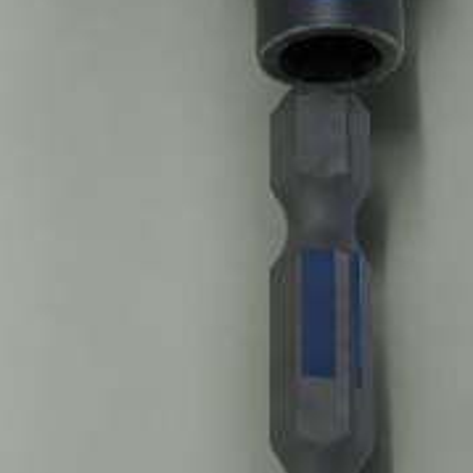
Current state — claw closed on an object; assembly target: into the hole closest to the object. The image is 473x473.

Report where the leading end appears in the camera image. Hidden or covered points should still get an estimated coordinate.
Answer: (319, 100)

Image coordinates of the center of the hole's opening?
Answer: (330, 59)

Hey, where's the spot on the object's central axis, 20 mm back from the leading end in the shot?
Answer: (321, 370)

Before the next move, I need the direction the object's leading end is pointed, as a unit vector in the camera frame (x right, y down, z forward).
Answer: [0.00, -0.97, 0.25]

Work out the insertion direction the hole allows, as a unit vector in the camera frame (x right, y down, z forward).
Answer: [-0.01, -0.97, 0.22]

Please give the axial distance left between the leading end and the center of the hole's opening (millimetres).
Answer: 2 mm

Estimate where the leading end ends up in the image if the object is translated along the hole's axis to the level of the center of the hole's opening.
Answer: (319, 78)

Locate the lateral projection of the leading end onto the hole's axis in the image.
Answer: (331, 82)

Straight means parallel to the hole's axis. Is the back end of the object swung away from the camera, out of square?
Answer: No

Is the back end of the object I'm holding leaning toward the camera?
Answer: Yes.

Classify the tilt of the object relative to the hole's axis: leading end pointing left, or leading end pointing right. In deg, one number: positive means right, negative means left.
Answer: 1.0

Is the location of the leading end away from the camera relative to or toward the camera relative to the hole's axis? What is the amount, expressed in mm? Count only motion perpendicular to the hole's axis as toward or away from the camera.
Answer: away, 3 mm
